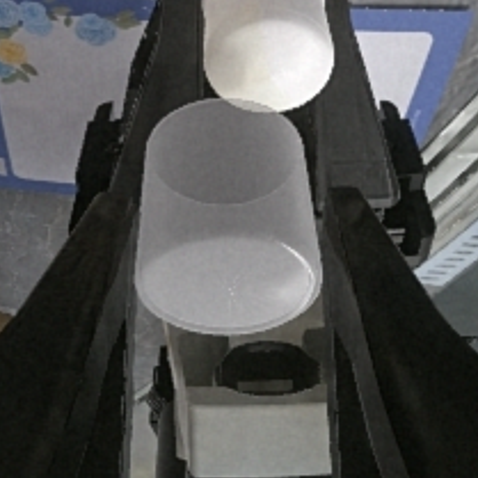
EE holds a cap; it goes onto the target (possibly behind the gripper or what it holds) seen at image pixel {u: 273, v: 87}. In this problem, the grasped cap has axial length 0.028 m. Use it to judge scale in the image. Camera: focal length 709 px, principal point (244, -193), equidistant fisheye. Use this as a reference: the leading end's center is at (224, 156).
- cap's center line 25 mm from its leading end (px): (228, 275)
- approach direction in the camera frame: [-0.03, -0.44, 0.90]
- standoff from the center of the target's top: 0.0138 m
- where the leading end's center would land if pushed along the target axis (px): (224, 94)
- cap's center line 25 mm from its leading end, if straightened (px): (226, 291)
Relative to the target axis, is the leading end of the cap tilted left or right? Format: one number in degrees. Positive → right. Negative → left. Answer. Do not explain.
-1
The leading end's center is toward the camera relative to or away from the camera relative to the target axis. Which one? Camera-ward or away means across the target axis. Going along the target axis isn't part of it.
away
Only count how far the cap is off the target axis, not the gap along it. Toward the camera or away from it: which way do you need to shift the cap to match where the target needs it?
Toward
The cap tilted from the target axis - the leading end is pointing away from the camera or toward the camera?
away
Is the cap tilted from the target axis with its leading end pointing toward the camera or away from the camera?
away
